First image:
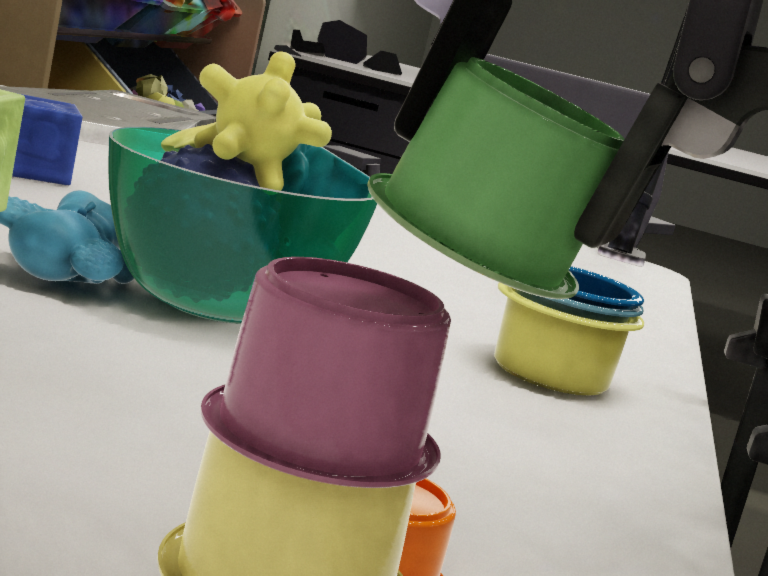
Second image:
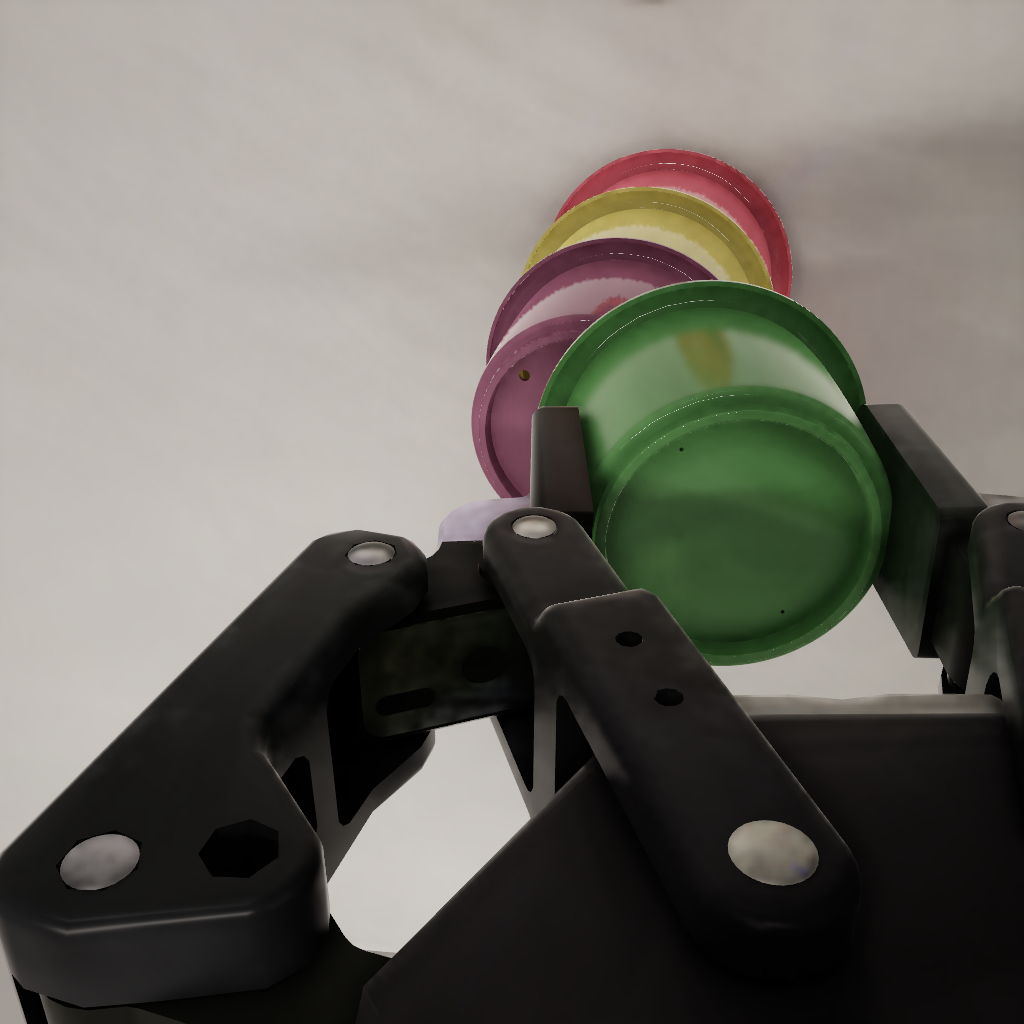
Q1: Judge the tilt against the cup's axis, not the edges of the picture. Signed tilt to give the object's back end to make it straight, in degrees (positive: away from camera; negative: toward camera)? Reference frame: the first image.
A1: +4°
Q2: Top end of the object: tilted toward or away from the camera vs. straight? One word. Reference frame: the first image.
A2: toward
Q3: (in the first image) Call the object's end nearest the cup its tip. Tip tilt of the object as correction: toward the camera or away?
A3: As correction, the tip should be tilted 4° toward the camera.
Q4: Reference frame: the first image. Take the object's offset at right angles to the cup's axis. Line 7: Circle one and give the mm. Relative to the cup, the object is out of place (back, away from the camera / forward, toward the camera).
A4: Back, away from the camera, 2.0 mm
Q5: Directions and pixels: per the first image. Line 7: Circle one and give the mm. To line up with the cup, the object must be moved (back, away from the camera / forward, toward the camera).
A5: Forward, toward the camera, 2.0 mm
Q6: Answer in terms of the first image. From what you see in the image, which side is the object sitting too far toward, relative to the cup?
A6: The right
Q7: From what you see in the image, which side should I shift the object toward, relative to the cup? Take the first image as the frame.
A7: The left
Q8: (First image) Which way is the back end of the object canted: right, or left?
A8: It's canted right.
